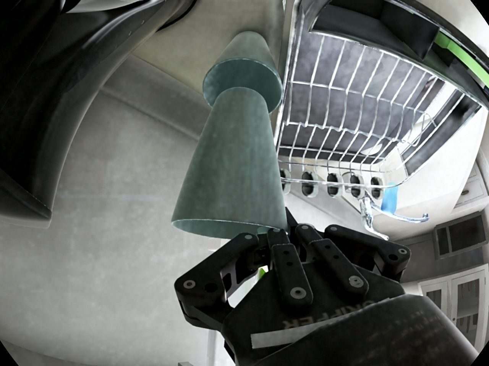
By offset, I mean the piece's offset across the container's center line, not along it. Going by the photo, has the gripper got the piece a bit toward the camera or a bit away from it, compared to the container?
A bit away from the camera, 4.3 mm.
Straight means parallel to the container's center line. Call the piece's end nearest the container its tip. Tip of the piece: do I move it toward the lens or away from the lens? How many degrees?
Away from the lens, 4°
